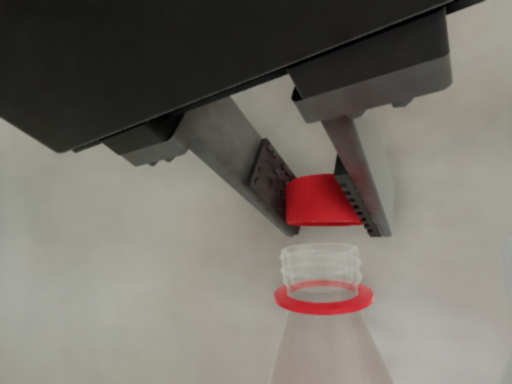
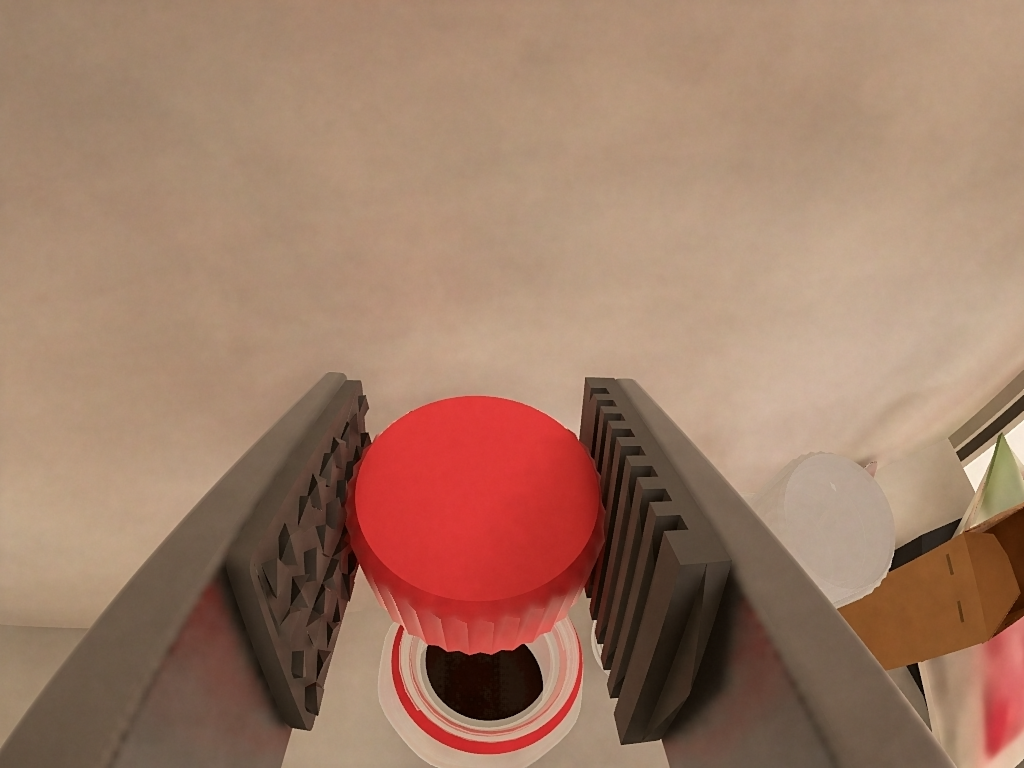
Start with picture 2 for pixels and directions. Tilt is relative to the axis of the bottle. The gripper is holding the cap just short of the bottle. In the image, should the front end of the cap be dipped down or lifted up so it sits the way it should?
up
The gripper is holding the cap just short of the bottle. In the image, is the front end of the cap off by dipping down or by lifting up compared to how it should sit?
down
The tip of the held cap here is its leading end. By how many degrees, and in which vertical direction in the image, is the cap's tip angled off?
9° down
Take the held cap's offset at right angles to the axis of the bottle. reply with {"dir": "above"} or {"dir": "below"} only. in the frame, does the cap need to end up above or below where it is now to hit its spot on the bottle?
{"dir": "below"}
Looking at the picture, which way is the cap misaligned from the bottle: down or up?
Up
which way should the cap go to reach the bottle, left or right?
right
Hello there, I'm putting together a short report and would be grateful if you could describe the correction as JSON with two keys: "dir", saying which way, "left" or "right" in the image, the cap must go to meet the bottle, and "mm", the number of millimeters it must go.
{"dir": "right", "mm": 2.3}
